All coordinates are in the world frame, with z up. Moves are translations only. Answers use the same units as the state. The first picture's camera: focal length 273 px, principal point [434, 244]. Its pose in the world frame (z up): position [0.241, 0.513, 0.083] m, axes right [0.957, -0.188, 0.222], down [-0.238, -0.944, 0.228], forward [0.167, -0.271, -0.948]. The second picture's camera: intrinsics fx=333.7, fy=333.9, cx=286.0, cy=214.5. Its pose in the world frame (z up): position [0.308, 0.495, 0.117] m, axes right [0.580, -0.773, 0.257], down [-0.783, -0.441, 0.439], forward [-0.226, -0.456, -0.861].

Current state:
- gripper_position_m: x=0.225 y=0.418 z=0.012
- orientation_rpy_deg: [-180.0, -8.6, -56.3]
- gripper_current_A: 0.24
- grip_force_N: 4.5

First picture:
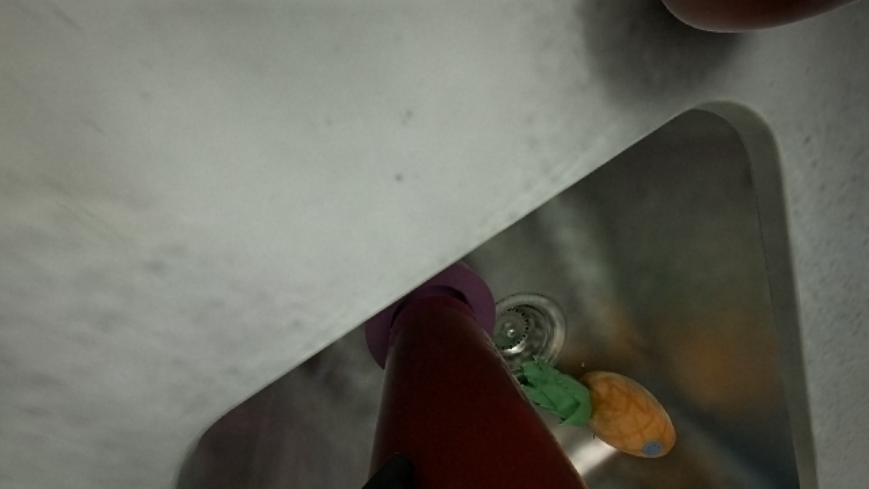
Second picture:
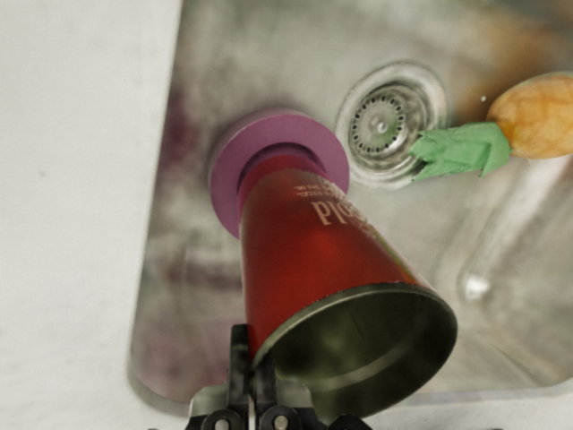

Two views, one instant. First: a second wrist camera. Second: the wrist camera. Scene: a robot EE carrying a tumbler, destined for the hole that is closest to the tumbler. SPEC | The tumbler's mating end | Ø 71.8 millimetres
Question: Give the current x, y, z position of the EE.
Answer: x=0.225 y=0.418 z=0.012
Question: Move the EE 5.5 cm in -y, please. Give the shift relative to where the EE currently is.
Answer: x=0.000 y=-0.055 z=0.000
